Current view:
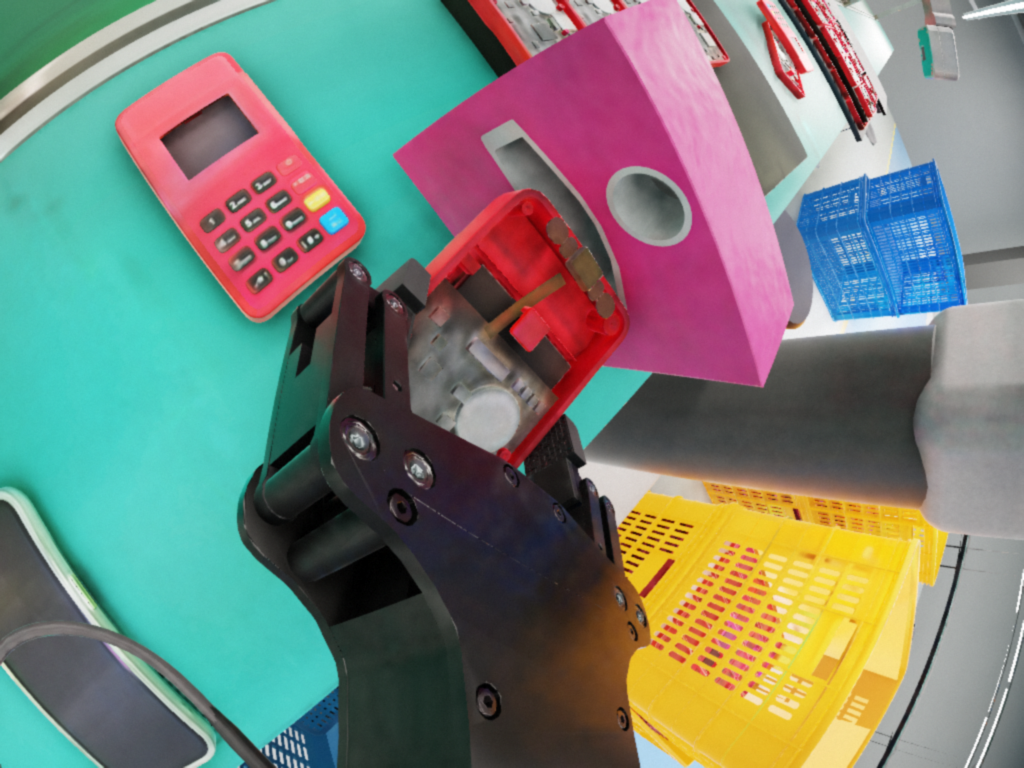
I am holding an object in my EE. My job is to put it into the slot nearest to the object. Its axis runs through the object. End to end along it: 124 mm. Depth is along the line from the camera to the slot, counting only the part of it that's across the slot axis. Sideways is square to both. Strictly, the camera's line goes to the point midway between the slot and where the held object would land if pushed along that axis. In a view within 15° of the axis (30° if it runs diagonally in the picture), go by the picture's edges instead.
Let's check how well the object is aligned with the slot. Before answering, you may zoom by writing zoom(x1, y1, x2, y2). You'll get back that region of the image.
zoom(310, 0, 830, 520)
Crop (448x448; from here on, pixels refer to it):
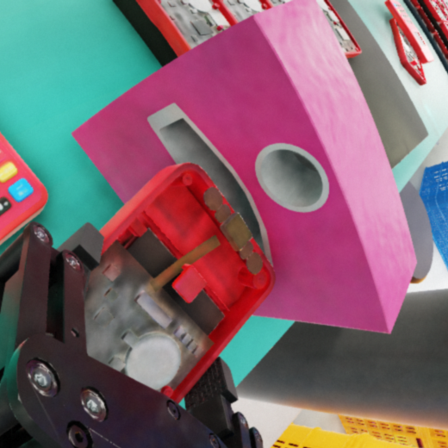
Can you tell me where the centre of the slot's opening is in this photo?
(220, 191)
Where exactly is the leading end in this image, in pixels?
(234, 221)
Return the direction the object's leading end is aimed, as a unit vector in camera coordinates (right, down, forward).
[0.64, -0.76, 0.12]
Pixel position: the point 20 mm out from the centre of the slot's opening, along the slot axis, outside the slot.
(190, 223)
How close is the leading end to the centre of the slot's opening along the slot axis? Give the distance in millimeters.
6 mm
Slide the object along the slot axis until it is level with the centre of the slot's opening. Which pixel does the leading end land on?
(243, 211)
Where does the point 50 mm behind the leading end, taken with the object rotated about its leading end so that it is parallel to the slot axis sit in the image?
(150, 319)
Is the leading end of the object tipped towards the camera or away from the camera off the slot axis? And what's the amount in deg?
towards, 13 degrees
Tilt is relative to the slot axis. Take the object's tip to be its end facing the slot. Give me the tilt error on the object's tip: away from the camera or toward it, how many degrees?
Toward the camera, 13°
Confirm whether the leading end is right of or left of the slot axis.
right
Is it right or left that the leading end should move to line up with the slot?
left
